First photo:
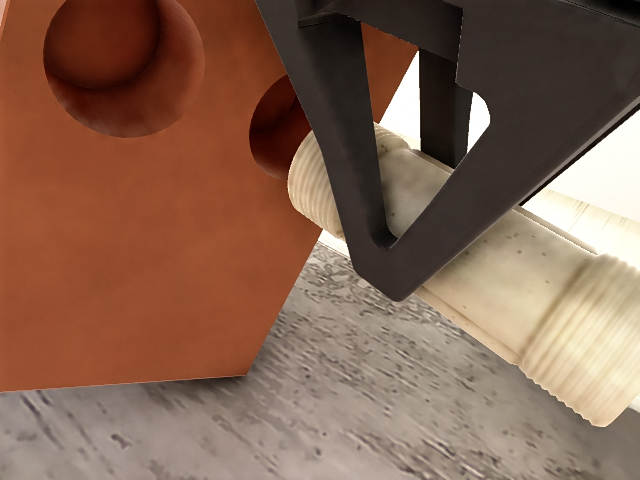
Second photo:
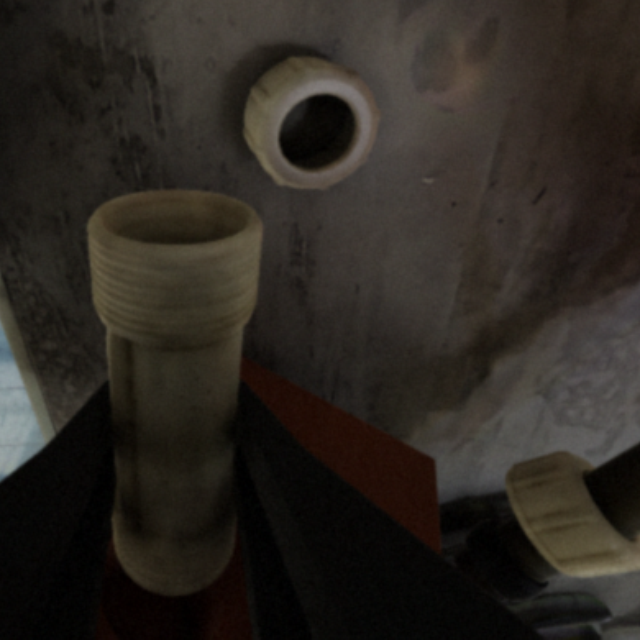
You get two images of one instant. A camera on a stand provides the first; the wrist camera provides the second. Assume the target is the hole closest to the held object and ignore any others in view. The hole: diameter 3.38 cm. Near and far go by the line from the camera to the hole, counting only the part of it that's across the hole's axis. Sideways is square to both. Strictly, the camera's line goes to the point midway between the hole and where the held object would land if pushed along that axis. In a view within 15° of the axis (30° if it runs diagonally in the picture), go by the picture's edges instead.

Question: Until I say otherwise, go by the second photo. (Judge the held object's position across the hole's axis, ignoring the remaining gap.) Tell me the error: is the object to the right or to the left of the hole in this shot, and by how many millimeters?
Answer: To the left, 2.4 millimeters
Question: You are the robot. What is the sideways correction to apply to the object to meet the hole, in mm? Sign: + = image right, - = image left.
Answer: +2.4 mm
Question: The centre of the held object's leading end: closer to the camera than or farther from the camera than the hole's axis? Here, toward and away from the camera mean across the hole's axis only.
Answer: Farther
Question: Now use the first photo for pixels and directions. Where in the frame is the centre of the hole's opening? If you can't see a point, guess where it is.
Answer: [303, 127]
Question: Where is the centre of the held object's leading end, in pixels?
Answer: [326, 161]
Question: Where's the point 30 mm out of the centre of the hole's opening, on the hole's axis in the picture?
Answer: [364, 175]
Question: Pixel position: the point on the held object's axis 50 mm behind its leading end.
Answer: [483, 261]
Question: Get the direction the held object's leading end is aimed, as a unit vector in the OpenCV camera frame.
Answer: [-0.70, -0.53, 0.48]
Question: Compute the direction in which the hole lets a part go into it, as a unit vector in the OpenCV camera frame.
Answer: [-0.52, -0.54, 0.66]
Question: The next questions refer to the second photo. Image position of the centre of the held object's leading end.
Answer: [174, 532]
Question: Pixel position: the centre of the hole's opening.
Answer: [163, 578]
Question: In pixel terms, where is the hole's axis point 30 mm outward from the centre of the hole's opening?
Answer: [194, 514]
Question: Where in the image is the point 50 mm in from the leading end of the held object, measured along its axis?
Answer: [175, 378]
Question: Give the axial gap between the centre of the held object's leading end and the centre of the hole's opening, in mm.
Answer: 12.6 mm
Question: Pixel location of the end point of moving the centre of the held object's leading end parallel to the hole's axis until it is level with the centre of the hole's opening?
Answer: [162, 557]
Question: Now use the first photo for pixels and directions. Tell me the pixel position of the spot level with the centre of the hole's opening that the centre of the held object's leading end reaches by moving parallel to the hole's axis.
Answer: [303, 142]
